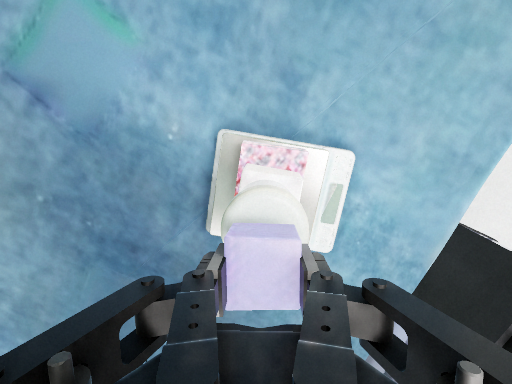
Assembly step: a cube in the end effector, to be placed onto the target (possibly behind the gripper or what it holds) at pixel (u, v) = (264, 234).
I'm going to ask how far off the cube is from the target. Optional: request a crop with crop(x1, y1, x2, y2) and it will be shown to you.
crop(170, 160, 350, 340)
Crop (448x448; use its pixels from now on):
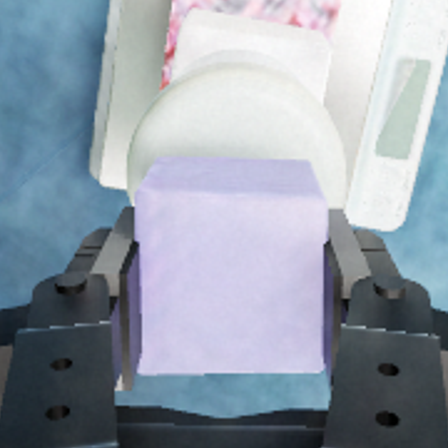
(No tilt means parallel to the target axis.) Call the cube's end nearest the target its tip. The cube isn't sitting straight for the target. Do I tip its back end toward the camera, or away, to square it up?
Away
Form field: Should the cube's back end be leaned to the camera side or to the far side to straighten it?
The back end should be leaned 7° to the far side.
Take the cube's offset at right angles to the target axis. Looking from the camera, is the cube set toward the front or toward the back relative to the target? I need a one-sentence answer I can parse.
It is set toward the back.
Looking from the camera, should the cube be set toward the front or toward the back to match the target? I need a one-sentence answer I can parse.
It should be set toward the front.
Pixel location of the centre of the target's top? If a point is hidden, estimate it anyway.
[235, 184]
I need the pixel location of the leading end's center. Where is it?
[233, 227]
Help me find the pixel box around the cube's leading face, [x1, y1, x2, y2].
[153, 154, 312, 299]
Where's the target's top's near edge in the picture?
[237, 85]
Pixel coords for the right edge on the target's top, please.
[337, 187]
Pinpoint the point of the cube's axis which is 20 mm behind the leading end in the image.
[232, 257]
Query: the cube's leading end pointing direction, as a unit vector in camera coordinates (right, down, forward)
[0.04, -0.11, 0.99]
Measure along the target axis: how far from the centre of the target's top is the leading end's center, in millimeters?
3 mm
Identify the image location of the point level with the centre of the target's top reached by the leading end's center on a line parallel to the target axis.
[233, 221]
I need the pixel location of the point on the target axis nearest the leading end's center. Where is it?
[235, 189]
